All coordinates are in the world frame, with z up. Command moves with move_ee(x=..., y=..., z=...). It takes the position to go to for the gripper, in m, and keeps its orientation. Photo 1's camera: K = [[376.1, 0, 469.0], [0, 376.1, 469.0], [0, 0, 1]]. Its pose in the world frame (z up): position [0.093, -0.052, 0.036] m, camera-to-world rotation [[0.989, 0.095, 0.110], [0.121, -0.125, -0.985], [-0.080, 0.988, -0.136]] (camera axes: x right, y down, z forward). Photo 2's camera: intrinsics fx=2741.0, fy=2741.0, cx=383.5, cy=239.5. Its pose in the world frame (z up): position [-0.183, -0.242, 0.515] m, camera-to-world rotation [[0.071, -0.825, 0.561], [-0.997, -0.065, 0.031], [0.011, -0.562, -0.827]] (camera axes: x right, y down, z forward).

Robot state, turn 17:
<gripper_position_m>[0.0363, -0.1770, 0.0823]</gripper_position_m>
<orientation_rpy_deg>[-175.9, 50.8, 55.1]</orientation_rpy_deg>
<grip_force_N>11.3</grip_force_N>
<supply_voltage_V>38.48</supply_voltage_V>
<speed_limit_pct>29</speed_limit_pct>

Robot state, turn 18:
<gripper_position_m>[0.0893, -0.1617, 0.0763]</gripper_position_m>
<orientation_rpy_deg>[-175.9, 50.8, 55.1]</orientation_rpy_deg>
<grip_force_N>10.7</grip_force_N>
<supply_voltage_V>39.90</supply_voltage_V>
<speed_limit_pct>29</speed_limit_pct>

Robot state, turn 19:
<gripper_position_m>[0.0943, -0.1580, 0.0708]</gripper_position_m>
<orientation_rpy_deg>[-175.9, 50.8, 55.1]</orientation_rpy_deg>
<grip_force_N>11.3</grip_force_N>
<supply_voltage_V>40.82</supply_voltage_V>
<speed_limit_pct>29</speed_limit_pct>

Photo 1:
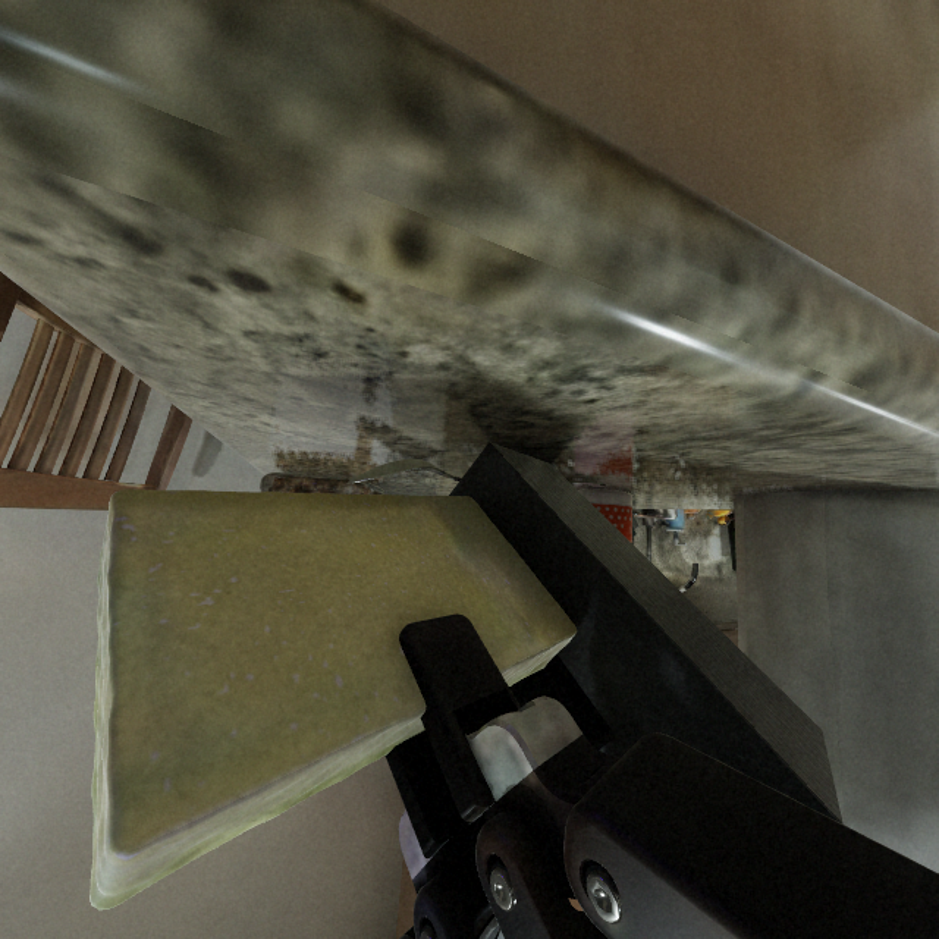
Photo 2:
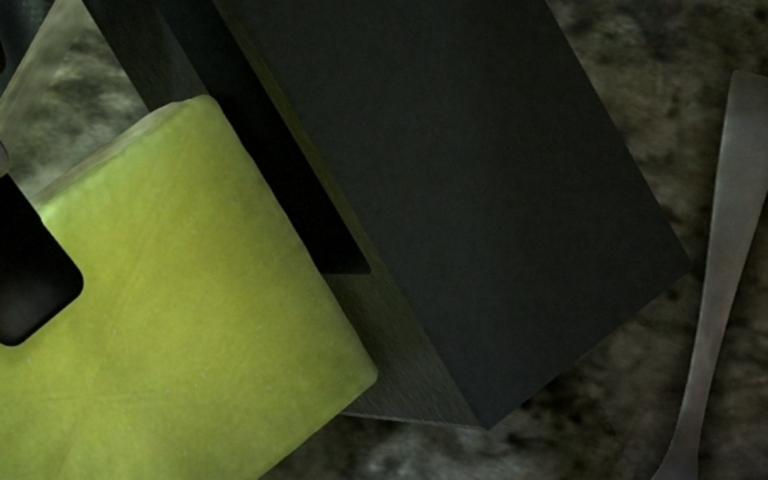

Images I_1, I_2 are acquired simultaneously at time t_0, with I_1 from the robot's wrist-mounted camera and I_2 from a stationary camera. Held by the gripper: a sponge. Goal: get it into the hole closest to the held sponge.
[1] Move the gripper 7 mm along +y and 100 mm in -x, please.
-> move_ee(x=-0.0057, y=-0.1510, z=0.0708)
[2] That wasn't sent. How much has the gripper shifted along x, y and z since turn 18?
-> [0.0050, 0.0037, -0.0055]
